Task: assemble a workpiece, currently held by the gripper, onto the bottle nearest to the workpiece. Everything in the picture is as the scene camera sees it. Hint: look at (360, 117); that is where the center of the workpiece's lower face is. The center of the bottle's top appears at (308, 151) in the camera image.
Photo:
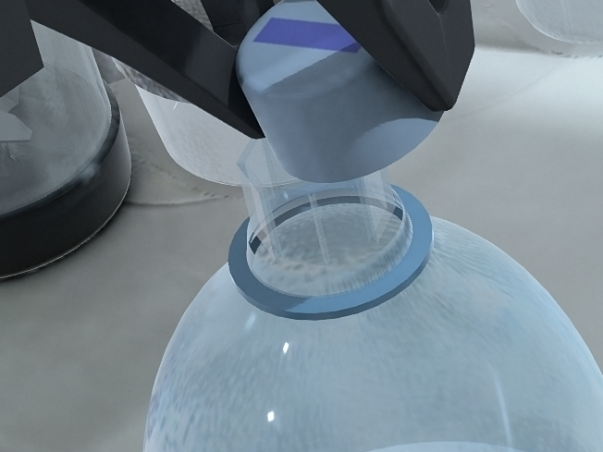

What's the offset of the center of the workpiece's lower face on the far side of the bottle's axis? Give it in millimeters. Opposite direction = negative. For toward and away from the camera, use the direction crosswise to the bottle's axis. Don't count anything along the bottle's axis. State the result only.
-4

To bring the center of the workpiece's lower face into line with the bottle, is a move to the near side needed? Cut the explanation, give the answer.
No

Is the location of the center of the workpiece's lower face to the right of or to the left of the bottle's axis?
Right

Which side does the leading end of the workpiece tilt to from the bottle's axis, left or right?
Right

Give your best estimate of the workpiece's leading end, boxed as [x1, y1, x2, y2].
[275, 55, 448, 183]

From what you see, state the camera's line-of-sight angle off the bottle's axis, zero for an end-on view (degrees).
53

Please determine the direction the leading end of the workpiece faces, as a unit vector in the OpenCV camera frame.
[0.38, 0.72, 0.57]

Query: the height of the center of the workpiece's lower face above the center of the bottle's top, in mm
7

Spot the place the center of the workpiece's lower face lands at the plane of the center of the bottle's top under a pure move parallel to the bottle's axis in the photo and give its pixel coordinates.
(368, 153)
